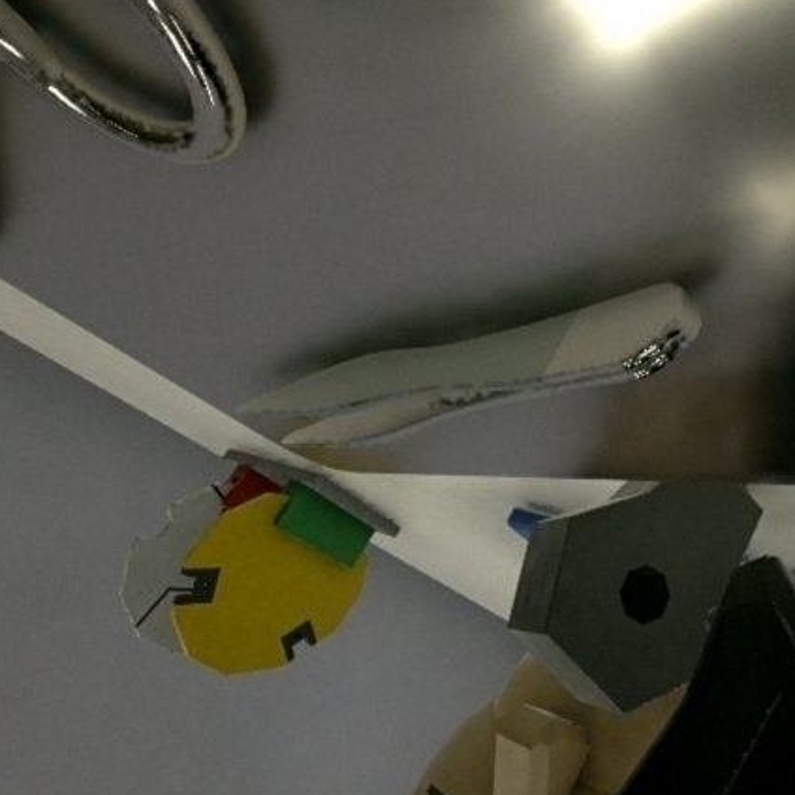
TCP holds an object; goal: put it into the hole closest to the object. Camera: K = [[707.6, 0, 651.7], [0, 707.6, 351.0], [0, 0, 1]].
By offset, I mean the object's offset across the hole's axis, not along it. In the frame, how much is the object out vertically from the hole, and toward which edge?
5.3 mm, toward the bottom edge

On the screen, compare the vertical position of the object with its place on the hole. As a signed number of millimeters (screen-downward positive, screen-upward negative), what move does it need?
-5.3 mm

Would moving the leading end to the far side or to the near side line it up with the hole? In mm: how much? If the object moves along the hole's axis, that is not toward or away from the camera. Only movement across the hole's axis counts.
Near side, 5.0 mm

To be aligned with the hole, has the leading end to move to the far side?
No

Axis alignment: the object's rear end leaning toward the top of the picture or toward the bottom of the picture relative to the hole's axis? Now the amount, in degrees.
Up, 4°
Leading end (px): (708, 623)
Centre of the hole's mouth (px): (645, 594)
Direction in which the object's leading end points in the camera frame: [-0.49, 0.34, 0.81]
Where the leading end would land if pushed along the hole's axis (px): (662, 619)
